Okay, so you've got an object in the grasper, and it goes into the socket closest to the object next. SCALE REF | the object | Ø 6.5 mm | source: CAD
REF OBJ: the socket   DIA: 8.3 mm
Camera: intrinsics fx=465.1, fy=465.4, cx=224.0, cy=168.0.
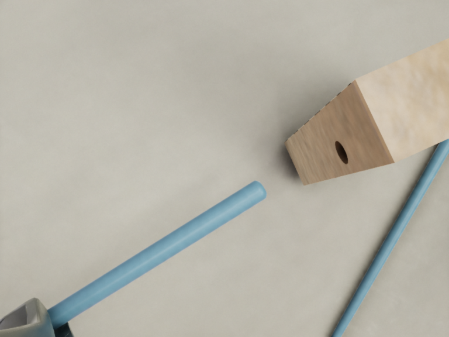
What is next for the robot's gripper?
Tilt the object's back end 8° up in the image, pivoting on its leading end. Move the object 6.8 mm away from the camera. Then guide it straight in.
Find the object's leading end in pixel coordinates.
(262, 187)
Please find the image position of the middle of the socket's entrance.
(341, 152)
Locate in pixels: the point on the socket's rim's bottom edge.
(346, 164)
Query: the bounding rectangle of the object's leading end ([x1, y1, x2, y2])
[257, 178, 268, 196]
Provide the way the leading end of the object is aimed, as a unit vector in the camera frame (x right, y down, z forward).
[0.85, -0.52, 0.09]
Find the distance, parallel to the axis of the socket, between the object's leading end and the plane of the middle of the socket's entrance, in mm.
29.3 mm
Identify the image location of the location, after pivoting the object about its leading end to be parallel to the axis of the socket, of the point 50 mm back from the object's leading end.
(112, 254)
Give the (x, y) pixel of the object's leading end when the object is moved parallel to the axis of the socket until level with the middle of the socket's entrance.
(347, 149)
